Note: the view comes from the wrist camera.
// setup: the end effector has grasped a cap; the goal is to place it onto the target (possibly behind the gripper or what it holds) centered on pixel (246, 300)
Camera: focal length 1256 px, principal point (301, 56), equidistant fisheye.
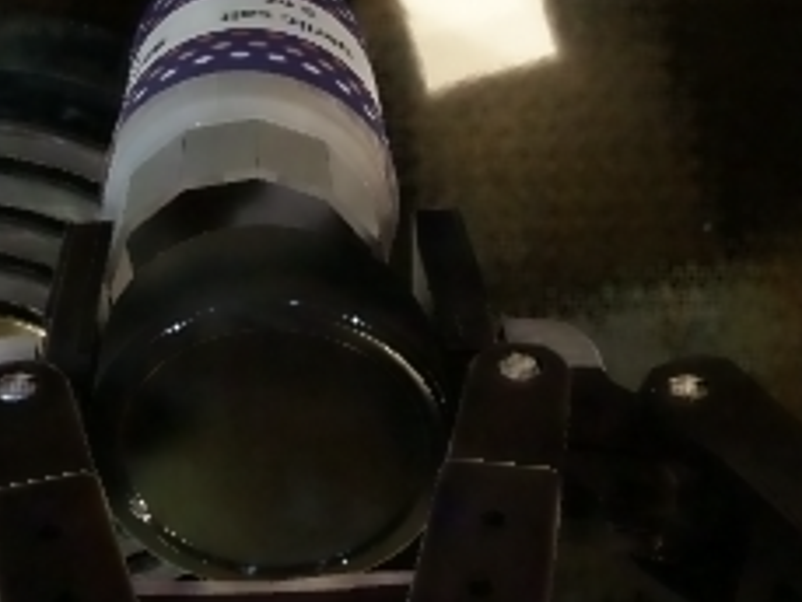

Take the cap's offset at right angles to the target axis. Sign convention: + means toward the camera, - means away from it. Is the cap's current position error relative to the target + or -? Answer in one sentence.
The error is -.
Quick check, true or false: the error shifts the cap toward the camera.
False
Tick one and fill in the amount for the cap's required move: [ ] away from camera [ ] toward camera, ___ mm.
Toward camera, 8.0 mm
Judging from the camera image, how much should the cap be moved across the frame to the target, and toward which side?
2.7 mm toward the left
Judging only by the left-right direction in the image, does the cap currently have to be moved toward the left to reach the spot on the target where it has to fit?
Yes
